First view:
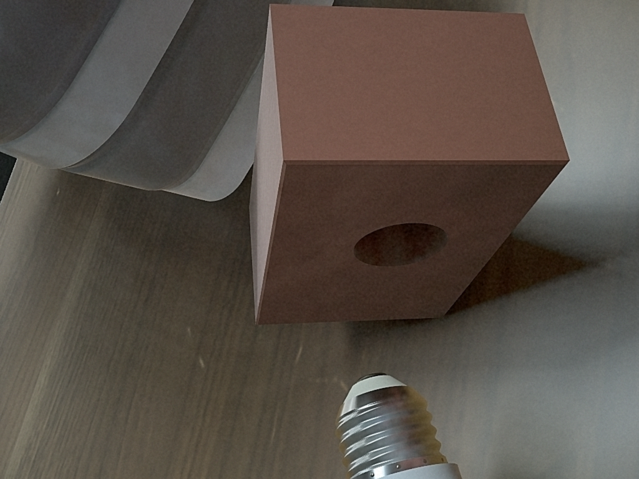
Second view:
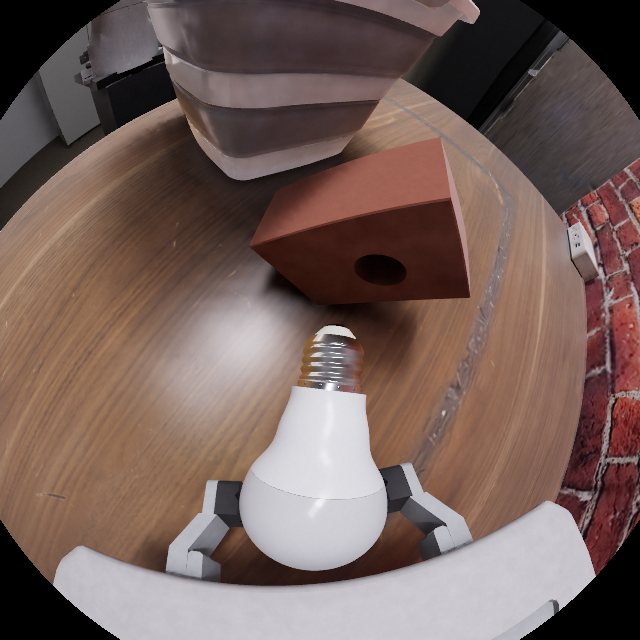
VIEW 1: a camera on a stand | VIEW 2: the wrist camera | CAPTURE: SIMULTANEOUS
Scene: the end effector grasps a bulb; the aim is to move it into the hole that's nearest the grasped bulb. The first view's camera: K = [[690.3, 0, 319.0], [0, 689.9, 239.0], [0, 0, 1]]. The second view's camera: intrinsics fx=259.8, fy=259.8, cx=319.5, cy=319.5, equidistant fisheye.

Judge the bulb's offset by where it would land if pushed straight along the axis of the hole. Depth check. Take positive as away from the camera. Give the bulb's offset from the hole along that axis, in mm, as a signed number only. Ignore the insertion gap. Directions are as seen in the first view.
+7
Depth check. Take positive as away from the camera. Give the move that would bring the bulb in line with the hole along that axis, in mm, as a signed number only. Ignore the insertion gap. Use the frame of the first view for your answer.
-7
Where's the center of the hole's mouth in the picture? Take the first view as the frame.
(400, 246)
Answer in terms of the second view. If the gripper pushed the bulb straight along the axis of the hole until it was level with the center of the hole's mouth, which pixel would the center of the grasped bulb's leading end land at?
(351, 260)
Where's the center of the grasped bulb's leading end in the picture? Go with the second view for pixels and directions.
(337, 324)
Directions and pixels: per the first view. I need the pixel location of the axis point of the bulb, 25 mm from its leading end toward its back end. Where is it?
(396, 470)
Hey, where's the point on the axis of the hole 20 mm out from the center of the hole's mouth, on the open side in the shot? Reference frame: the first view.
(411, 313)
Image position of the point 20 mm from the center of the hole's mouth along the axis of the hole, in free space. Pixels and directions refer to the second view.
(374, 307)
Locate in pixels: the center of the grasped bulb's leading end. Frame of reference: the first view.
(370, 376)
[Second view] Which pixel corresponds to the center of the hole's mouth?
(380, 271)
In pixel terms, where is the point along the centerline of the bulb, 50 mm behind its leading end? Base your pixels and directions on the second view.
(321, 445)
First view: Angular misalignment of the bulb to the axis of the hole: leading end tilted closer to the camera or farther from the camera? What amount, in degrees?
Farther, 0.6°
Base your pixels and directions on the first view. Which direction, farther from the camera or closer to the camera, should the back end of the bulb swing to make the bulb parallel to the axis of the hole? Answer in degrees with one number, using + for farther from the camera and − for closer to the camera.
0.6
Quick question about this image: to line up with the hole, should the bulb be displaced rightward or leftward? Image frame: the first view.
It should be displaced rightward.
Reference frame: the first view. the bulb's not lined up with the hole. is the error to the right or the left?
to the left
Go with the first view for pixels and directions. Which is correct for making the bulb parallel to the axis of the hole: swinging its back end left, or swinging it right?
Left
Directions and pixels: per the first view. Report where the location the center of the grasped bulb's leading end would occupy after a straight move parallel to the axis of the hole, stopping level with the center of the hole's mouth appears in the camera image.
(355, 262)
